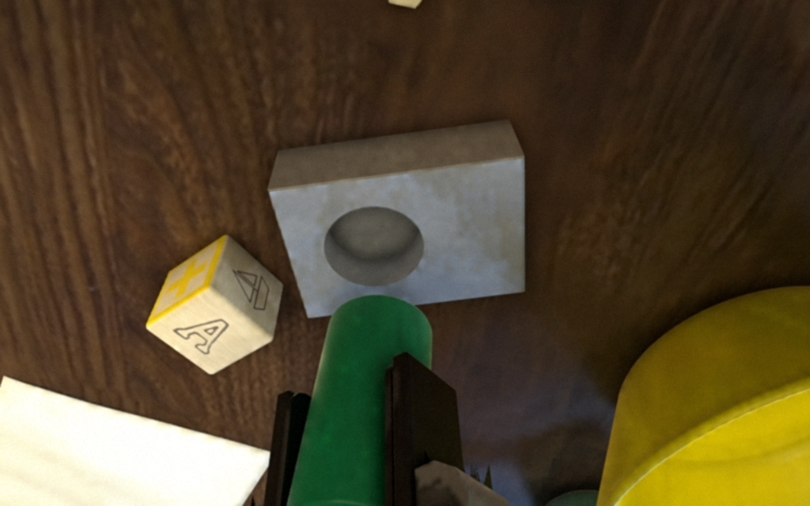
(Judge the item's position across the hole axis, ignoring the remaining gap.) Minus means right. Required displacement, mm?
1.7 mm
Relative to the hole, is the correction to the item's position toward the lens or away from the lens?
Toward the lens
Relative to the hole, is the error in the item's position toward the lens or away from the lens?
Away from the lens
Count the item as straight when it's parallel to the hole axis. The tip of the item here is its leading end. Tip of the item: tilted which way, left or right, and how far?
6° to the right
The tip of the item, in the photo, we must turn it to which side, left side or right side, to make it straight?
left
